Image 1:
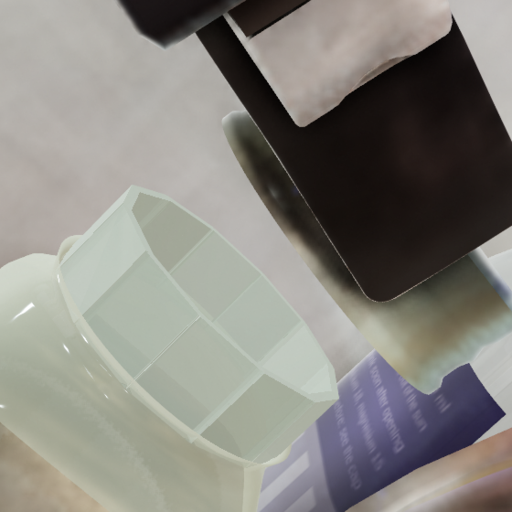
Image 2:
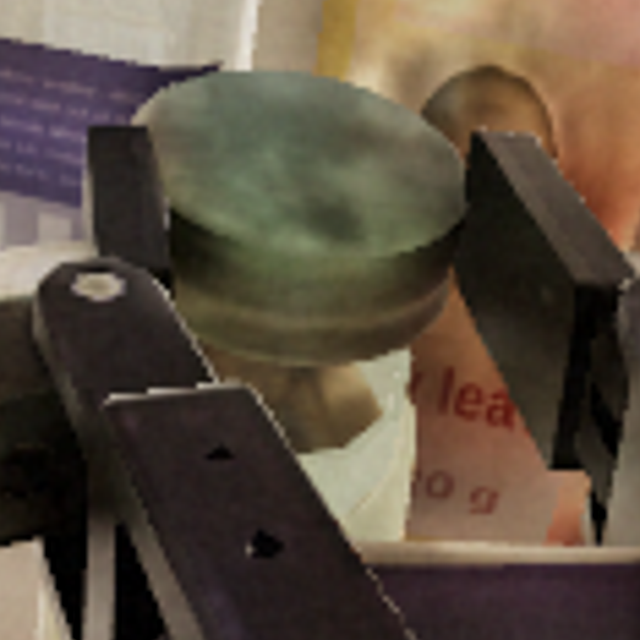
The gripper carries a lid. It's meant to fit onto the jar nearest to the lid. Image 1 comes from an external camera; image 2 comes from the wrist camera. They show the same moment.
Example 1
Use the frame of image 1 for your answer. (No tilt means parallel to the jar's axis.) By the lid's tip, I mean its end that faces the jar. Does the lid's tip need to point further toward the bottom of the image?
Yes
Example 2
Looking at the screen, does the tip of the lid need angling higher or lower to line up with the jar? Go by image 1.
Lower
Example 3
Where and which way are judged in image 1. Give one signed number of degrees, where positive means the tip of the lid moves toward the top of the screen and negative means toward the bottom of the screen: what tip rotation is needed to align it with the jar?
-7
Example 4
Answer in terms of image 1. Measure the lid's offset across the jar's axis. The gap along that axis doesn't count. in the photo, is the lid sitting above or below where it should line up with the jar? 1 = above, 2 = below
2
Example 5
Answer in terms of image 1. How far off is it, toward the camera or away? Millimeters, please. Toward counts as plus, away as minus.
-2 mm
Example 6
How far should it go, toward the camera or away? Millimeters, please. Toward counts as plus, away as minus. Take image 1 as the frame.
+2 mm
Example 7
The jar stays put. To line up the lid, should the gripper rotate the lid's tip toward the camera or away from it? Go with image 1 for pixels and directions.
Rotate the tip 2° away from the camera.
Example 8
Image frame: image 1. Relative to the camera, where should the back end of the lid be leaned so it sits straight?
Toward the camera
